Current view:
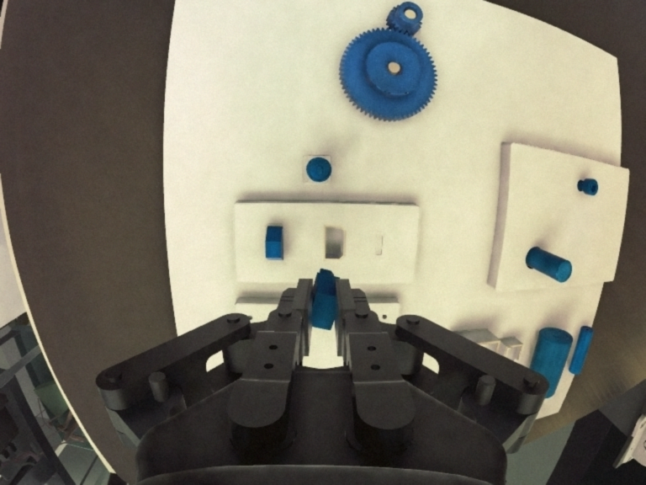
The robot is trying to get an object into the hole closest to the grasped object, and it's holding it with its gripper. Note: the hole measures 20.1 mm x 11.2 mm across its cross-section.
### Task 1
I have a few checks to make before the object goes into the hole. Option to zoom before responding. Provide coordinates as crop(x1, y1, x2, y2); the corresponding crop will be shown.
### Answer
crop(240, 200, 370, 330)
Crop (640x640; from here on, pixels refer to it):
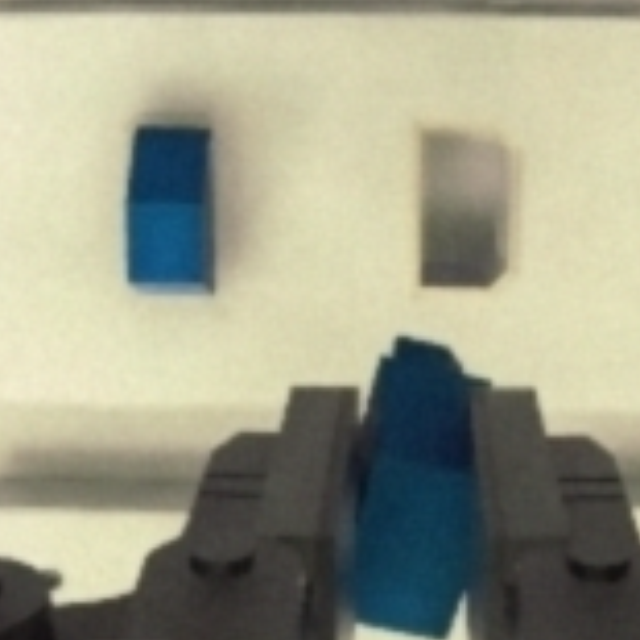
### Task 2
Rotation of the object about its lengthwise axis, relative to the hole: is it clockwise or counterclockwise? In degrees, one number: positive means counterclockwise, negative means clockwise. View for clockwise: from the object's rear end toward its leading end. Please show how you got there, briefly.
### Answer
Across its leading end, its midline runs from [377, 397] to [447, 412]
Matched to the hole, that would run from [376, 404] to [448, 405]
So it's rolled about 13° clockwise
Answer: -13
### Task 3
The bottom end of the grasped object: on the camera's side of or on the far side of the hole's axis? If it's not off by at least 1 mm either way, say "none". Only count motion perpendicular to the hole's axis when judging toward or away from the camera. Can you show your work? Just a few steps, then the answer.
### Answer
Leading end at [412, 404], hole at [465, 209]
Gap along the axis ≈ 29.5 mm
Pushed straight in, it lands at [398, 325]
Its miss has a component of 92.4 px away from the camera
Scale that way ≈ 7.66 px/mm
Offset = 92.4 / 7.66 = 12.1 mm
Answer: Far side
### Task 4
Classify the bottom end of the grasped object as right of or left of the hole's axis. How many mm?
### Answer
Left, 12.1 mm
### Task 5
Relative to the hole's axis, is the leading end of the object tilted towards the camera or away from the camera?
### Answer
Towards
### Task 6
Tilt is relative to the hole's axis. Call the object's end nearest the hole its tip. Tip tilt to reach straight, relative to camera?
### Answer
12° away from the camera.
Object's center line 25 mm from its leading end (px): [411, 548]
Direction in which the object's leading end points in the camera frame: [0.01, -0.45, 0.89]
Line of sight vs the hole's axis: 14°
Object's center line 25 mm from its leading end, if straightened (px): [429, 495]
